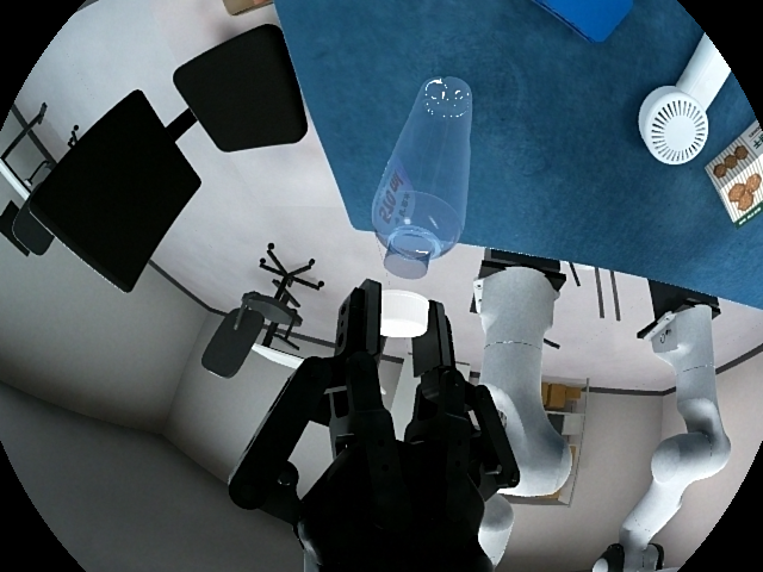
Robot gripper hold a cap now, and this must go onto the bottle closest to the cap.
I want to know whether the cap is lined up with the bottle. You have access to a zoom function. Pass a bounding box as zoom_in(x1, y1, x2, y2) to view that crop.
zoom_in(330, 200, 500, 370)
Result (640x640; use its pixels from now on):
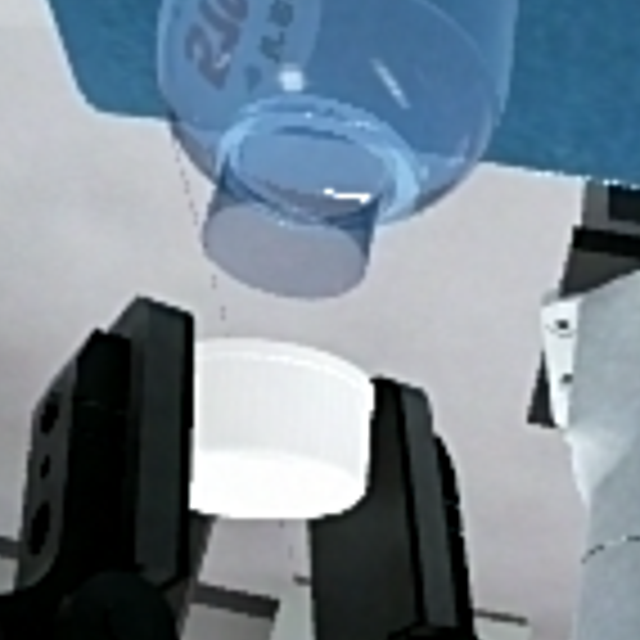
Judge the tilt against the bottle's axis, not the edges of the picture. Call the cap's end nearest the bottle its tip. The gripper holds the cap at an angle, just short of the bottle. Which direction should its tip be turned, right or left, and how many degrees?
Right, 9.7 degrees
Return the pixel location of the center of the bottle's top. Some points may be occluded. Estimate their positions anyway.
[314, 181]
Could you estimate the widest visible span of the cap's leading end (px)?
233 px
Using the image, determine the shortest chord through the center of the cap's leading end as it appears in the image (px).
85 px
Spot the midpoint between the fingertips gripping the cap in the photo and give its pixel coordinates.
[255, 415]
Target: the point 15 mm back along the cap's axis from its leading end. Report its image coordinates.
[248, 491]
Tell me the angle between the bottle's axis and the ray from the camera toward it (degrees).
54.2°
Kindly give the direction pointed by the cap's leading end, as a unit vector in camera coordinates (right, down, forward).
[0.10, -0.91, 0.41]
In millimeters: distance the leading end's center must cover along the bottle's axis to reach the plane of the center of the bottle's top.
35.4 mm
